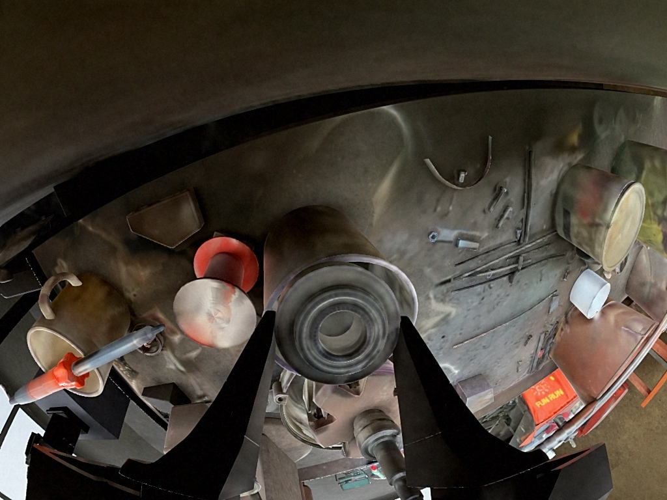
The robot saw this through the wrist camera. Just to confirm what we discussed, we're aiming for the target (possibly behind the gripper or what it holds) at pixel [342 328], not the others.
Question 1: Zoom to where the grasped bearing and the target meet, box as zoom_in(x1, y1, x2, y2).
zoom_in(200, 10, 540, 350)
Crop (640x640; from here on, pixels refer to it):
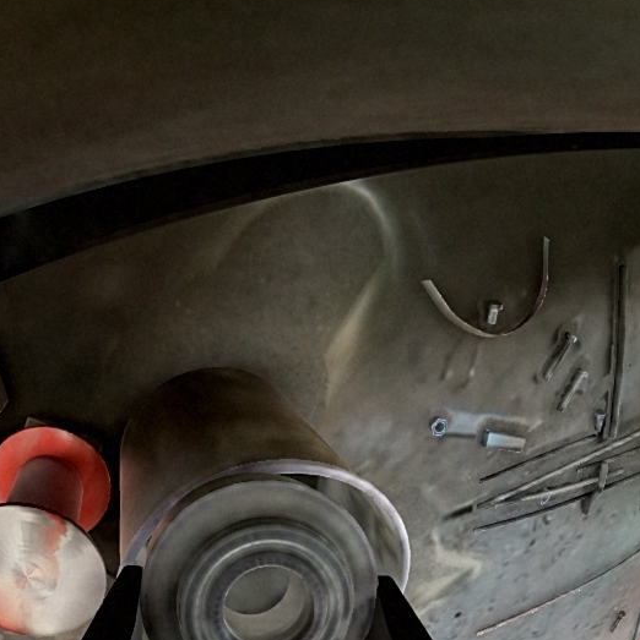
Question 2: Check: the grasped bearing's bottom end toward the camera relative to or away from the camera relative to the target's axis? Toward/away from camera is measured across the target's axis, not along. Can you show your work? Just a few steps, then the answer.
Leading end at (252, 579), target at (268, 598)
Gap along the axis ≈ 20.0 mm
Pushed straight in, it lands at (236, 531)
Its miss has a component of 73.1 px toward the camera
Scale that way ≈ 2.83 px/mm
Offset = 73.1 / 2.83 = 25.8 mm
Final answer: toward
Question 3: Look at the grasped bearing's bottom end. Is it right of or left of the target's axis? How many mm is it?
left, 2.4 mm
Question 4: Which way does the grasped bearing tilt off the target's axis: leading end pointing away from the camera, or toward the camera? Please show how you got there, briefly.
Leading end at (252, 579)
20 mm back along its center line: (267, 607)
If it were straight, that would be at (272, 639)
The difference has a component of 26.3 px toward the camera
At about 3.51 px/mm, that's 26.3 / 3.51 = 7.5 mm
Its back end leans asin(7.5 / 20) = 22° that way, so its leading end points away from the camera
Final answer: away
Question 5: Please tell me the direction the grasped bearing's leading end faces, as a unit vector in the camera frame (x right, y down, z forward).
[-0.14, -0.05, 0.99]
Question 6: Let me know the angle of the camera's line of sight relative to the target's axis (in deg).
43 degrees
